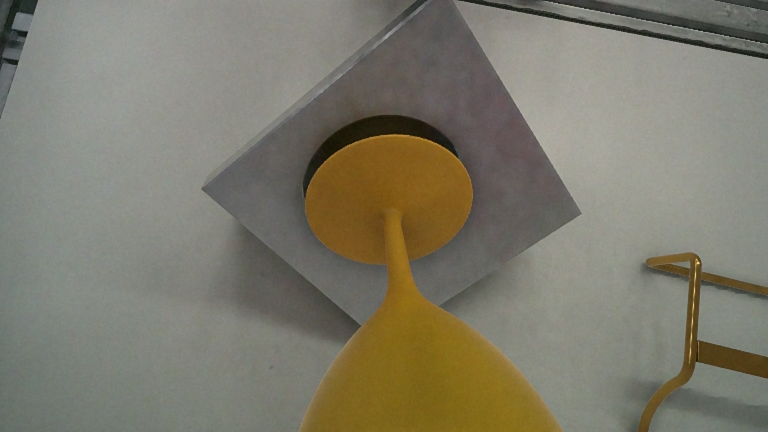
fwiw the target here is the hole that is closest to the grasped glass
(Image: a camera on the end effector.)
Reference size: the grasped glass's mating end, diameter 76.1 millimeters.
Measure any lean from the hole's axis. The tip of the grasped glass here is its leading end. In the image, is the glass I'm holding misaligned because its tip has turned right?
Yes

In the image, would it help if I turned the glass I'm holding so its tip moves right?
No
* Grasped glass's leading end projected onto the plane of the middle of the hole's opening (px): (386, 194)
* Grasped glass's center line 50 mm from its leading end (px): (402, 292)
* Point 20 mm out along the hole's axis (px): (391, 216)
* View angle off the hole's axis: 29.1°

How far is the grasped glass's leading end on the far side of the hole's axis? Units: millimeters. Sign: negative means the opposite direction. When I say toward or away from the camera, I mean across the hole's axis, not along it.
0
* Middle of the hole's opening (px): (385, 194)
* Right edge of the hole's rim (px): (465, 173)
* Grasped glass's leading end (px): (389, 205)
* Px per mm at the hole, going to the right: 2.1

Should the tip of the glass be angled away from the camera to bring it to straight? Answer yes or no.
yes

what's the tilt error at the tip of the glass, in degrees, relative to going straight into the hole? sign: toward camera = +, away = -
+10.3°
